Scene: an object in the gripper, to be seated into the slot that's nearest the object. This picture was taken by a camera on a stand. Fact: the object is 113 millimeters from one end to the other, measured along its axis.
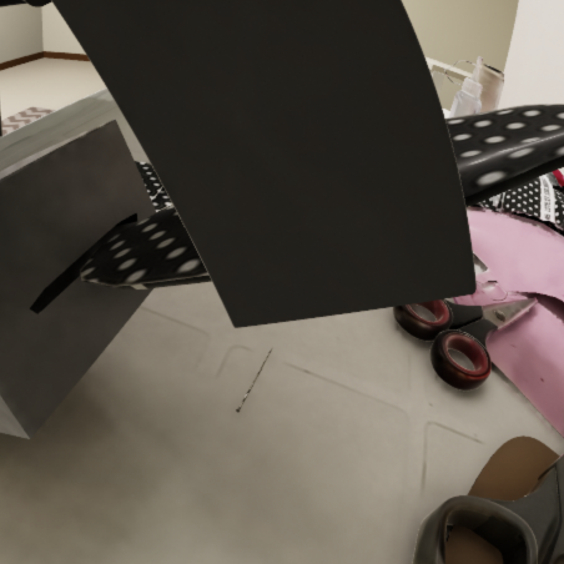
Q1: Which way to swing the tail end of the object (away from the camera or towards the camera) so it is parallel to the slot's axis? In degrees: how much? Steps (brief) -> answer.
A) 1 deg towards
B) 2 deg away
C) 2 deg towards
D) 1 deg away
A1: If it were straight, the object would be seen about 50° from end-on
It's seen about 48° from end-on
Its tail end leans 50 - 48 = 2° towards the camera, so its leading end points away from the camera
Answer: B
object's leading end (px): (96, 254)
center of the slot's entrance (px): (92, 254)
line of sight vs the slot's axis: 50 deg
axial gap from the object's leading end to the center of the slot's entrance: 1.3 mm
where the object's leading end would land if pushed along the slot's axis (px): (92, 255)
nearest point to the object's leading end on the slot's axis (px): (96, 254)
